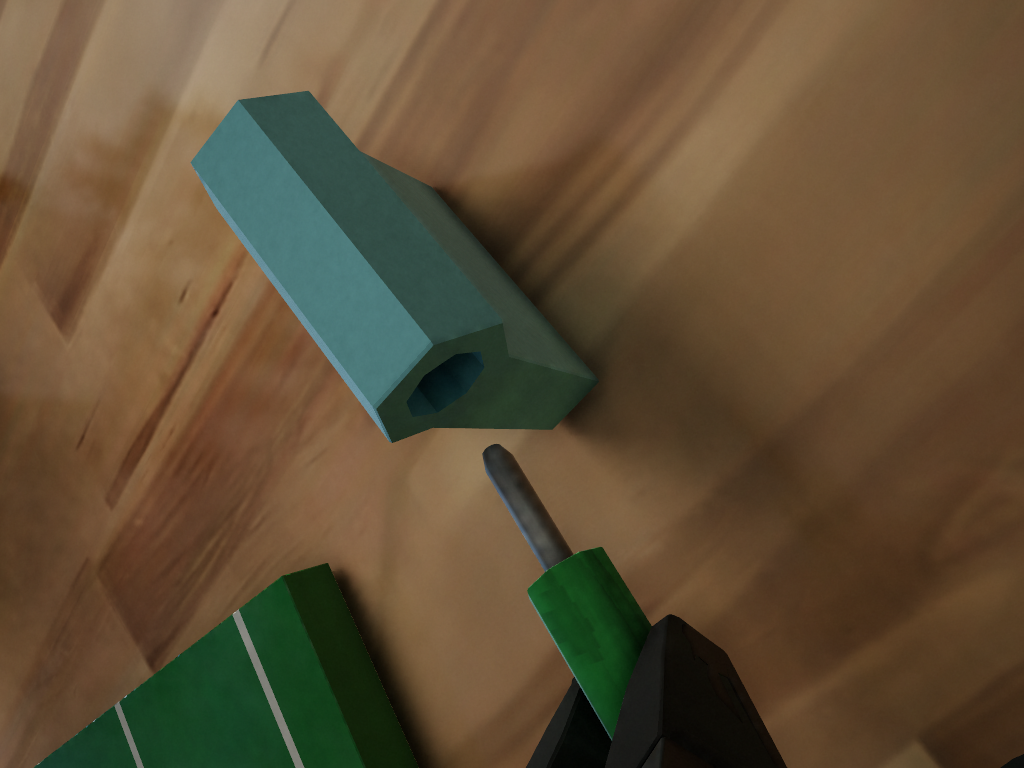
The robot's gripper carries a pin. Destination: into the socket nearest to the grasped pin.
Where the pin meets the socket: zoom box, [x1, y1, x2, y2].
[290, 270, 740, 720]
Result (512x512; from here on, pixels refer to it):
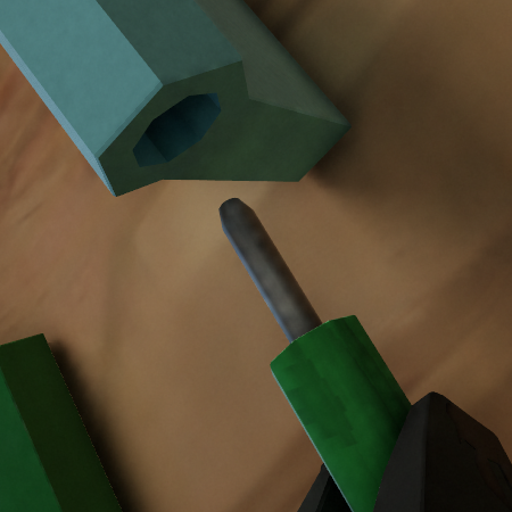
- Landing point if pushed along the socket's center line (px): (191, 156)
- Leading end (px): (227, 203)

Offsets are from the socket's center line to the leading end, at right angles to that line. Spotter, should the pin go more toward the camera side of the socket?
Yes
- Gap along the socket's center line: 9 mm
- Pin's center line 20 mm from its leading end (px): (299, 322)
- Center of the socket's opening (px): (177, 130)

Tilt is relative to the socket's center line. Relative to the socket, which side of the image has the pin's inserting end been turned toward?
Right

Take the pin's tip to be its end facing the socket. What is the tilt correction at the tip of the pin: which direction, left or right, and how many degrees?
Left, 7°
